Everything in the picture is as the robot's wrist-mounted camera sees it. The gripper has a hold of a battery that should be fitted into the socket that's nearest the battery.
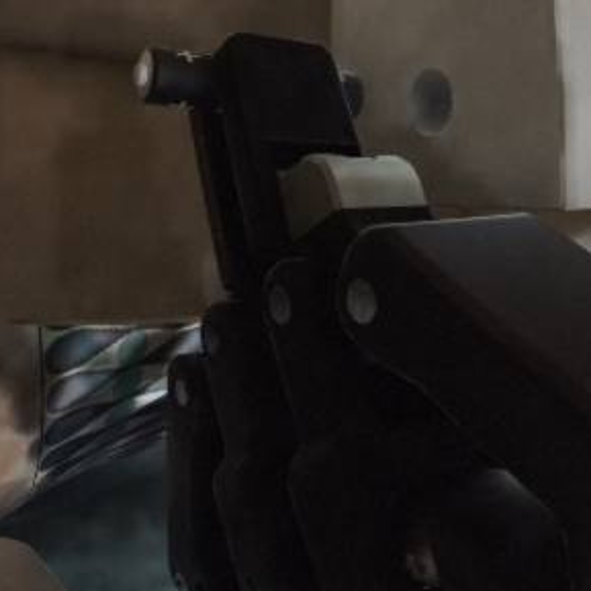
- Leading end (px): (350, 98)
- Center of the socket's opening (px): (429, 102)
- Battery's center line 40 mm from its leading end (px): (156, 76)
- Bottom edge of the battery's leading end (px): (348, 122)
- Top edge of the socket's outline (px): (432, 68)
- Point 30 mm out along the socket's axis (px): (292, 89)
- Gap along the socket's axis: 12.3 mm
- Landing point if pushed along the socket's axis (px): (400, 102)
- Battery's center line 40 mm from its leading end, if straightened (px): (150, 78)
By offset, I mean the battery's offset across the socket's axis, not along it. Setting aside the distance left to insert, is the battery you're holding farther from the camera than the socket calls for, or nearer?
Farther
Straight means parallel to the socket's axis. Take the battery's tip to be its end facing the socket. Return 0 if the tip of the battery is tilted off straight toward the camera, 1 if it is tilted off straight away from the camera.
1
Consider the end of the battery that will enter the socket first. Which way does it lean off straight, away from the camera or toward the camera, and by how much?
Away from the camera, 4.5°
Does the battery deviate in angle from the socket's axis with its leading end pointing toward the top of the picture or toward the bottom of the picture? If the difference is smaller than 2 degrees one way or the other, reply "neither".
neither
